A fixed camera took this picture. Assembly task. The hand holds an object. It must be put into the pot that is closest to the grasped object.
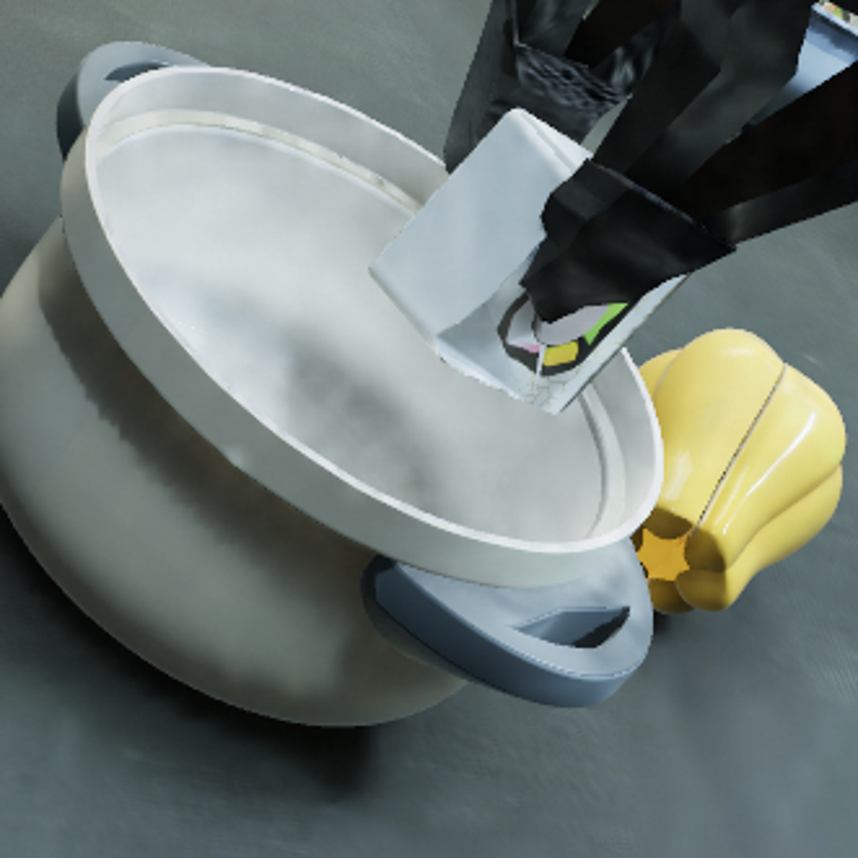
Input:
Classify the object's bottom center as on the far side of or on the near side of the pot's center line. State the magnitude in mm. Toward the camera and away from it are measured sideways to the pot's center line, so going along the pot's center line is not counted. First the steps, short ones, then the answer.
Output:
Bottom at (462, 346), pot at (386, 293)
Gap along the axis ≈ 8.3 mm
Pushed straight in, it lands at (435, 381)
Its miss has a component of 38.9 px to the near side
Scale that way ≈ 2.74 px/mm
Offset = 38.9 / 2.74 = 14.2 mm
=> Near side, 14.2 mm
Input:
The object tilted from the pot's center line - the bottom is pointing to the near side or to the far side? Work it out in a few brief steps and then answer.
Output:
If it were straight, the object would be seen about 63° from end-on
It's seen about 77° from end-on
Its top leans 77 - 63 = 14° to the far side, so its bottom points to the near side
=> Near side
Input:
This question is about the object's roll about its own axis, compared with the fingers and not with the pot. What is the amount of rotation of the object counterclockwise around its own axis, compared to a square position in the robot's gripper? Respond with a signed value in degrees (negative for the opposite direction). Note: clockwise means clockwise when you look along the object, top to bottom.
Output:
12
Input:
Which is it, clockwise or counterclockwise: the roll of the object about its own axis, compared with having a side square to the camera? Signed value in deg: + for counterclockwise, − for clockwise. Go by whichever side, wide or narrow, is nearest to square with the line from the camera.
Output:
-35
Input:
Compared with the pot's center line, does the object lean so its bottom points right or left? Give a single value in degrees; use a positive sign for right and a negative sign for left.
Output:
-5
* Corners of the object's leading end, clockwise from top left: (363, 272), (489, 333), (558, 416), (433, 360)
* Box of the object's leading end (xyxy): [363, 272, 558, 416]
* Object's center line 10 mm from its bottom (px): (502, 302)
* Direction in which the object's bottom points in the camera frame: [-0.66, 0.73, 0.19]
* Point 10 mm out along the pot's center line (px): (417, 252)
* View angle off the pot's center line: 63°
